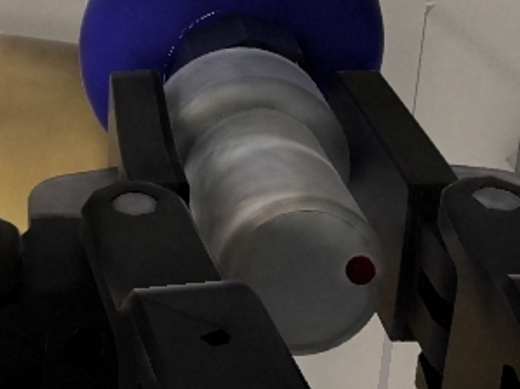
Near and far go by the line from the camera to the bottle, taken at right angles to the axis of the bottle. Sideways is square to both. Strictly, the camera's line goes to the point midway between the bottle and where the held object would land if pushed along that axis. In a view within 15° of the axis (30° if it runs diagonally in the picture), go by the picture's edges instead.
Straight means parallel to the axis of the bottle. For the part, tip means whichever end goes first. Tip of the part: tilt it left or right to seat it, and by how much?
Right by 4°
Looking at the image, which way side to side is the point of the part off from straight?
Left
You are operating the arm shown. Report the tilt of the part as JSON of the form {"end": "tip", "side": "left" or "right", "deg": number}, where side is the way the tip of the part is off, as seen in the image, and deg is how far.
{"end": "tip", "side": "left", "deg": 4}
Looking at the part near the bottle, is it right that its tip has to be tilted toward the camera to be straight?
Yes
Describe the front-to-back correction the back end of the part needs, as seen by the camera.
Leaning away from the camera
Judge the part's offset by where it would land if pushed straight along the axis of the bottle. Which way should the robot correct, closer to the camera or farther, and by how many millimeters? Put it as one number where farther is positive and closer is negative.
-3 mm
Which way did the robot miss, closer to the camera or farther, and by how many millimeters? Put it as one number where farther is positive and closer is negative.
+3 mm
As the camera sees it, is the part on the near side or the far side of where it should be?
the far side
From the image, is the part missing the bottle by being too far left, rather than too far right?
Yes
